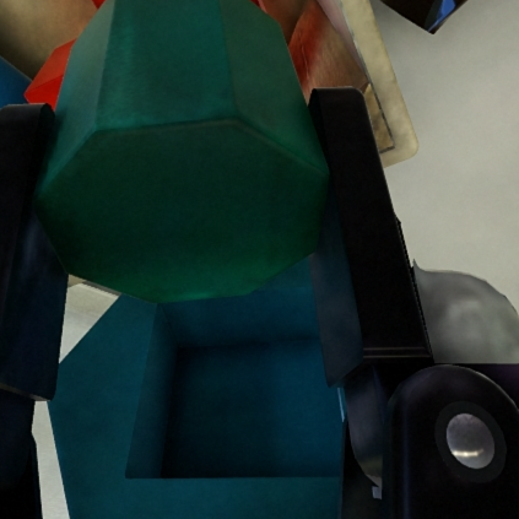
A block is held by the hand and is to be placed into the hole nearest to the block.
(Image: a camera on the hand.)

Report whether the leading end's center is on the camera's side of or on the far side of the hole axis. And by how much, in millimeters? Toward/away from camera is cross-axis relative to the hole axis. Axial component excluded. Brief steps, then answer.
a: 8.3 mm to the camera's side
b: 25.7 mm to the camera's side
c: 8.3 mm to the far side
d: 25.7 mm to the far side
Leading end at [194, 210], hole at [236, 370]
Gap along the axis ≈ 40.5 mm
Pushed straight in, it lands at [232, 337]
Its miss has a component of 31.6 px away from the camera
Scale that way ≈ 3.83 px/mm
Offset = 31.6 / 3.83 = 8.3 mm
Answer: c

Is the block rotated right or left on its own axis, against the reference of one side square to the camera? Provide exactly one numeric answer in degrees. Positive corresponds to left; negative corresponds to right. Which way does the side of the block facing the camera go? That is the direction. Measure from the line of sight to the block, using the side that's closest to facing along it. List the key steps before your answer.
Across its leading end, its midline runs from [146, 215] to [243, 205]
Square to the camera, that would run from [146, 218] to [243, 201]
So it's rolled about 5° left
Answer: +5

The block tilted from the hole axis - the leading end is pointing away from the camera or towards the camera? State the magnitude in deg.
Away, 12°

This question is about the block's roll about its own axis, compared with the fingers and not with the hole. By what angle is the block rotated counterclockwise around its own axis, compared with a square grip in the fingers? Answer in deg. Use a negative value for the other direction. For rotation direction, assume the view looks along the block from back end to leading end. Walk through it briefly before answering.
Across its leading end, its midline runs from [146, 215] to [243, 205]
Square in the fingers, that would run from [146, 214] to [244, 206]
So it's rolled about 1° counterclockwise
Answer: +1

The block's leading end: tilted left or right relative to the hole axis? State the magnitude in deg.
Left, 4°

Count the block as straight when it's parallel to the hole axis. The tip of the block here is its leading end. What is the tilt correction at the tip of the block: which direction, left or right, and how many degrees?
Right, 4°

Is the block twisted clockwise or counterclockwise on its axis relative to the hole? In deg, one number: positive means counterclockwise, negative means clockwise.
+6

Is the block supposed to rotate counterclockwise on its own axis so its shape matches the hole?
No
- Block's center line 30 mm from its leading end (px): [174, 85]
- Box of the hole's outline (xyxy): [123, 285, 353, 479]
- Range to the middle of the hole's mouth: 12.1 cm
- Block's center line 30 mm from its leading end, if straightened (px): [153, 70]
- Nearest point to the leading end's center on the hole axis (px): [196, 239]
